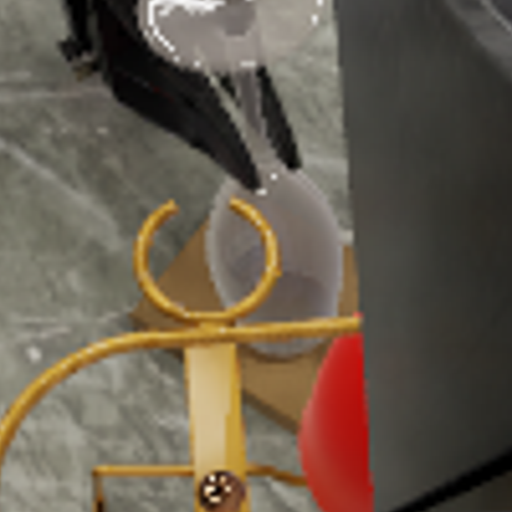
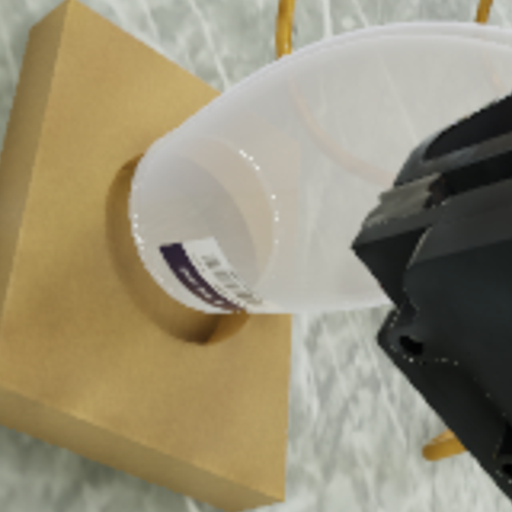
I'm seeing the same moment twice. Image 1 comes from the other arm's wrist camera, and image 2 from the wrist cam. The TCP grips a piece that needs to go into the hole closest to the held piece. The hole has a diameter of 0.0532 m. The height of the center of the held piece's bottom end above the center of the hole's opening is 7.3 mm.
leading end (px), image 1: (285, 311)
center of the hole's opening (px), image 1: (276, 311)
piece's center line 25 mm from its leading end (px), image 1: (281, 284)
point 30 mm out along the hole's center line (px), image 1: (278, 287)
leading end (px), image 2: (206, 219)
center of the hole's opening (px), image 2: (185, 245)
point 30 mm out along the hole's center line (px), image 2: (267, 204)
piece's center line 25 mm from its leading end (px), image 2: (269, 198)
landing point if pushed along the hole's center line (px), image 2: (187, 229)
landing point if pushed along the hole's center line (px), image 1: (285, 317)

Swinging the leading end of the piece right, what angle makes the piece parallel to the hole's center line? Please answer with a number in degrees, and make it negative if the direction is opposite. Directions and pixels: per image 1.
-8

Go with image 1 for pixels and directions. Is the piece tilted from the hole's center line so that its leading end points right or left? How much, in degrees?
8° right

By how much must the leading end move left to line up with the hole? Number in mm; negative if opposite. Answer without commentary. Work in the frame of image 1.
4

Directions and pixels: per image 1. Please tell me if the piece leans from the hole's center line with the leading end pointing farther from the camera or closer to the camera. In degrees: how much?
8° closer

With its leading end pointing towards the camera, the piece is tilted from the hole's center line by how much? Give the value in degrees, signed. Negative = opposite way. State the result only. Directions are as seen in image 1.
8

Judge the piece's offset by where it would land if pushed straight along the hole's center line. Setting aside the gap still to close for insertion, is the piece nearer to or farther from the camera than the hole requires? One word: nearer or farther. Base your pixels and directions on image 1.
nearer

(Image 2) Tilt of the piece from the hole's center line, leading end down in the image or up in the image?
up

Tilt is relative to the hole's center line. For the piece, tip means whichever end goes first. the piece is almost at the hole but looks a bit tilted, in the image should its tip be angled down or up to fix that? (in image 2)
its tip should be angled down.
